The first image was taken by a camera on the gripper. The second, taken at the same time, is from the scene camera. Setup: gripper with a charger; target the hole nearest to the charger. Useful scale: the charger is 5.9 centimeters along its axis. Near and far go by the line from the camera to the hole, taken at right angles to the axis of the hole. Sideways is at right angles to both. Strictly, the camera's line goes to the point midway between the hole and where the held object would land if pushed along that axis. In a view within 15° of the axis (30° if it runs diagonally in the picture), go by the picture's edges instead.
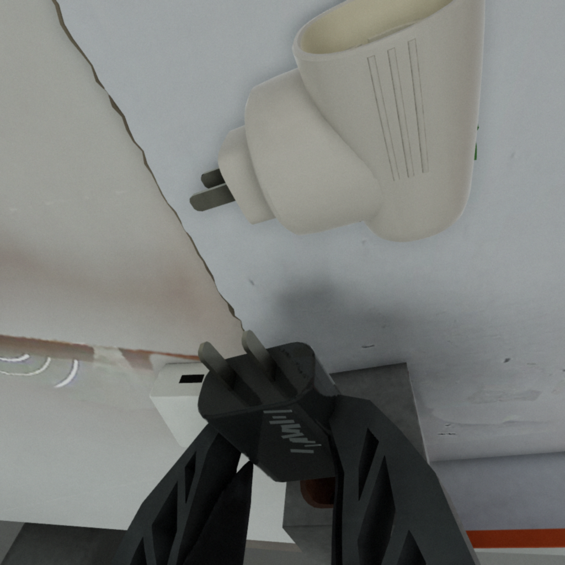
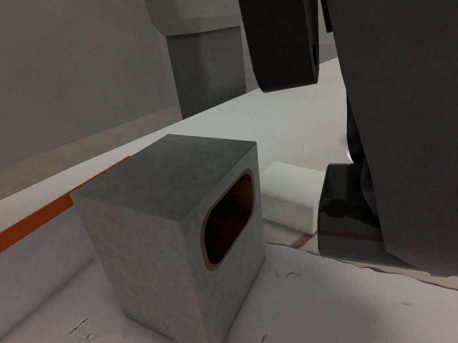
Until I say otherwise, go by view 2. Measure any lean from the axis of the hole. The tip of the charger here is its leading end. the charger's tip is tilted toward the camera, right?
yes

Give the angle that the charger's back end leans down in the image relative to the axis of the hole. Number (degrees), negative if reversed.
-6

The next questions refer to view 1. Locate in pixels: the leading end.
[313, 449]

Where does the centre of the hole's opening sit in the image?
[352, 471]

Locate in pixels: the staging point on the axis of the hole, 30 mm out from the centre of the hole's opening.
[332, 429]

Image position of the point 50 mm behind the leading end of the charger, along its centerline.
[240, 362]

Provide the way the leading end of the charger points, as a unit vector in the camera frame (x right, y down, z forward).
[0.43, 0.71, 0.56]

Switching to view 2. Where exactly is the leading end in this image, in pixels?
[323, 205]

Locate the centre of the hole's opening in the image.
[232, 215]

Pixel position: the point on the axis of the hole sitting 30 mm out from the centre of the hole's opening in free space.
[311, 233]

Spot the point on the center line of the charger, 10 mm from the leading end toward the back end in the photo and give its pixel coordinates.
[356, 208]

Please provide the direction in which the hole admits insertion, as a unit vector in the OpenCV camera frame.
[-0.88, -0.13, 0.45]

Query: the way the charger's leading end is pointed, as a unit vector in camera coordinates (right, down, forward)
[-0.91, -0.03, 0.41]

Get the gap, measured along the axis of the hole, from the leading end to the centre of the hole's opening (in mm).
32 mm

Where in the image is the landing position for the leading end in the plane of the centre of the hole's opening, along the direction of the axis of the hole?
[237, 190]

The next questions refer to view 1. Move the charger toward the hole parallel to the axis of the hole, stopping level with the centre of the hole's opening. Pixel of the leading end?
[338, 493]
